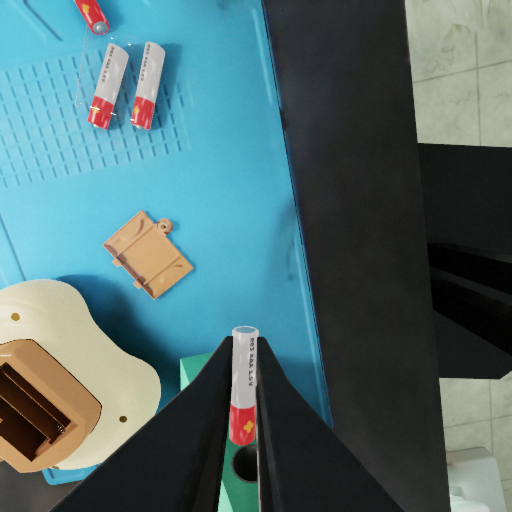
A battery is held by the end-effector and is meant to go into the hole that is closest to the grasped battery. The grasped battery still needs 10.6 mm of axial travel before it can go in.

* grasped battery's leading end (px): (242, 439)
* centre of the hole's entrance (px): (251, 462)
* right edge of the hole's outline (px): (269, 463)
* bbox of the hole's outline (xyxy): [233, 445, 269, 481]
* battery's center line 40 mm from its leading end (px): (245, 339)
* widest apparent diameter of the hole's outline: 37 px
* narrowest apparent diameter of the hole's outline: 35 px
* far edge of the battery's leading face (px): (242, 430)
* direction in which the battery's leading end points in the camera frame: [-0.03, 1.00, 0.02]
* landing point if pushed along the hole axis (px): (241, 461)
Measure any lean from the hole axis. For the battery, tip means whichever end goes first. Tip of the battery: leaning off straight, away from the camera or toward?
Toward
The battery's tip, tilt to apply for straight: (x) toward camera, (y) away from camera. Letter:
y
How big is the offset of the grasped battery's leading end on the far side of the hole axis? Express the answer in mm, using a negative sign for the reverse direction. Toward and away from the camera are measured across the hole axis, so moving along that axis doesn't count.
0.3
